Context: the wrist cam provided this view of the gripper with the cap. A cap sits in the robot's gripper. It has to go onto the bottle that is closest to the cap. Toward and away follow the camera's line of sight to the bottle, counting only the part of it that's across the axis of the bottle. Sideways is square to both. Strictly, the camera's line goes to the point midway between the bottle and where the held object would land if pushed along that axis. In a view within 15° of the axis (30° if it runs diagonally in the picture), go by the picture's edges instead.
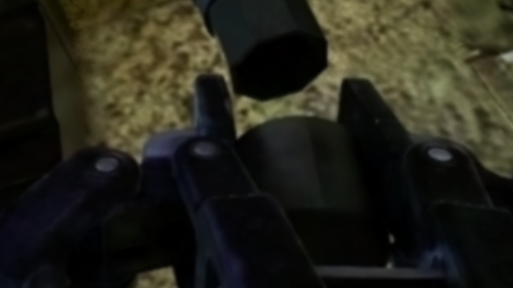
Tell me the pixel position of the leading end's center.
(293, 165)

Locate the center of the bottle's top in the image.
(279, 67)

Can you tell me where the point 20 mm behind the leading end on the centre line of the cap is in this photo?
(306, 237)

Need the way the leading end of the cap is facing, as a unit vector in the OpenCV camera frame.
[0.03, -0.58, 0.82]

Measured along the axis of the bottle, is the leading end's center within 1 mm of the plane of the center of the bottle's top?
no

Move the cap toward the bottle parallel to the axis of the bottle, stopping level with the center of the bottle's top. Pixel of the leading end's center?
(263, 87)

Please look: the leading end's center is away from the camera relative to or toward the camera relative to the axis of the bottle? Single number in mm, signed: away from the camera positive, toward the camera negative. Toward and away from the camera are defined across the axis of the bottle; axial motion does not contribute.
5

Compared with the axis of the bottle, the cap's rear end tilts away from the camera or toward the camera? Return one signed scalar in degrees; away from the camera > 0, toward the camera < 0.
-14
